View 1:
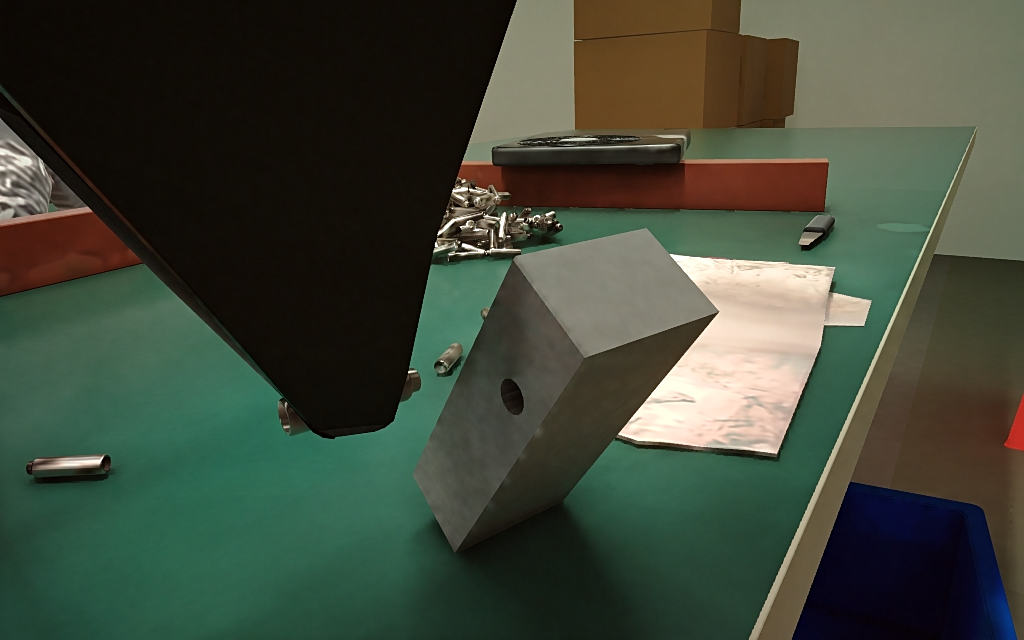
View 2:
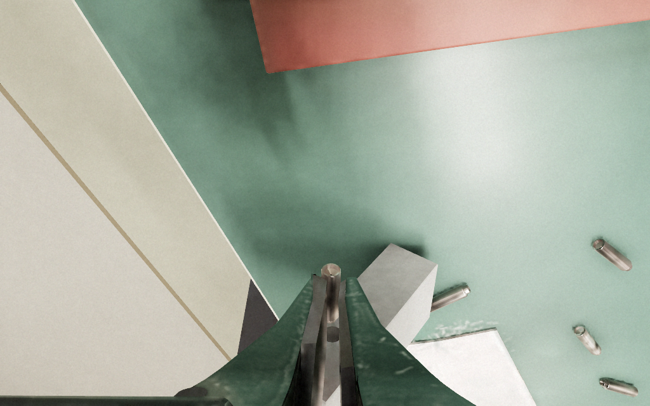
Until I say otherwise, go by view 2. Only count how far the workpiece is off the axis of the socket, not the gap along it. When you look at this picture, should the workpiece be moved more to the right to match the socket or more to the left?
right
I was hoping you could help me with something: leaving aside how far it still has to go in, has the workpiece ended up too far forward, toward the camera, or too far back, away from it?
forward
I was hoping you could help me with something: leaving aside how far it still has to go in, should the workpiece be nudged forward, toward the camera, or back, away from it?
back
